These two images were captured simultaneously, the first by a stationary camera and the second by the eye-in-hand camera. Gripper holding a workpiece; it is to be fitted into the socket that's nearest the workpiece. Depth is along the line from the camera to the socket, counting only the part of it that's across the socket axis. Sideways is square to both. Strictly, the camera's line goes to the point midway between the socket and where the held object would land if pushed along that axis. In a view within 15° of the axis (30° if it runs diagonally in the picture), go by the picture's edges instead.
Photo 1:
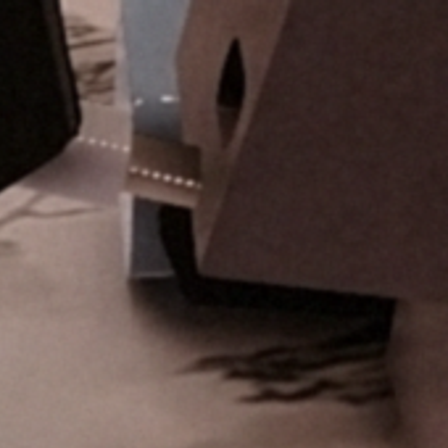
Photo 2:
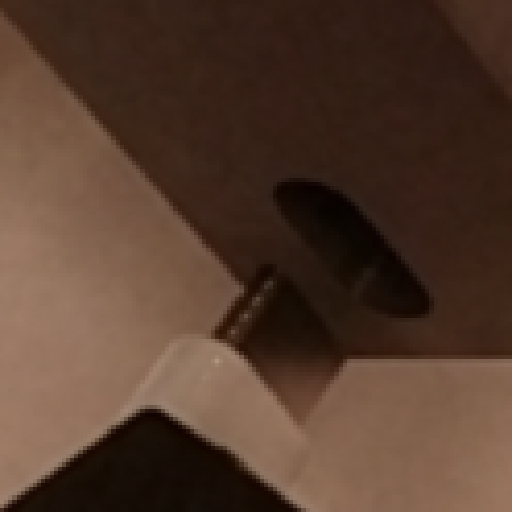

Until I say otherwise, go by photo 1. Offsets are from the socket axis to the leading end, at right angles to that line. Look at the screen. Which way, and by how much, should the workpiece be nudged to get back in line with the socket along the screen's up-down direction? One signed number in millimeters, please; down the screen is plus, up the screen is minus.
-7.6 mm
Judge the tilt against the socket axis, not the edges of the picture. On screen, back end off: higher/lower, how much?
Higher, 6.1°
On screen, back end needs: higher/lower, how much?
Lower, 6.1°
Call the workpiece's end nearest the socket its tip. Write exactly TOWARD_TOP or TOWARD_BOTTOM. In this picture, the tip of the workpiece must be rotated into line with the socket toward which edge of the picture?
TOWARD_TOP
